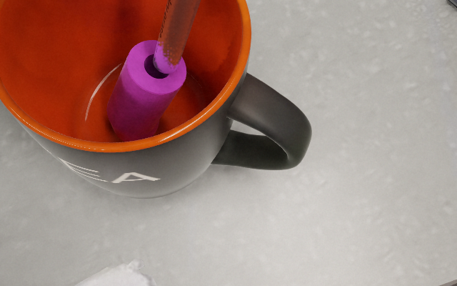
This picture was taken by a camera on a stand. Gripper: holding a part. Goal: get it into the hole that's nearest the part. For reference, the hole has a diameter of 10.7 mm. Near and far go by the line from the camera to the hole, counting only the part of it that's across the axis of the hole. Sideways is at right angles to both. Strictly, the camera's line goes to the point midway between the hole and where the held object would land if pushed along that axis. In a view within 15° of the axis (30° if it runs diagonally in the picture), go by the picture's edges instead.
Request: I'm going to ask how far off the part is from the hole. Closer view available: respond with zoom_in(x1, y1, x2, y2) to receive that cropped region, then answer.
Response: zoom_in(120, 0, 220, 100)
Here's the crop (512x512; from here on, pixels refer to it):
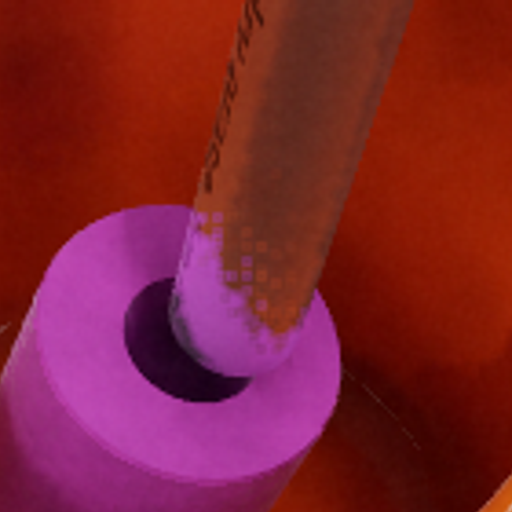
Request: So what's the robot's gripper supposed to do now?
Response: Swing the part's rear end 6° to the right and 6° further from the camera, pivoting on its leading end. Shift the part 2.0 mm to the left and 1.5 mm nearer to the camera. Then slide it straight in.
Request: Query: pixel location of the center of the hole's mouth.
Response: (193, 339)
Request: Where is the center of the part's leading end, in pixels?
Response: (234, 322)
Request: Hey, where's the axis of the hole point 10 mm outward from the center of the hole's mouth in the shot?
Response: (230, 271)
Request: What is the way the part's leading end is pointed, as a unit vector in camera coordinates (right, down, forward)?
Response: [-0.25, 0.33, 0.91]
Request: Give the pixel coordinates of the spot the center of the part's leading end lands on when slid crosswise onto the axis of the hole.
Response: (202, 322)
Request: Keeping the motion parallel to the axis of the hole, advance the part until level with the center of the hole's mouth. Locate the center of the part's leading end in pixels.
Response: (224, 338)
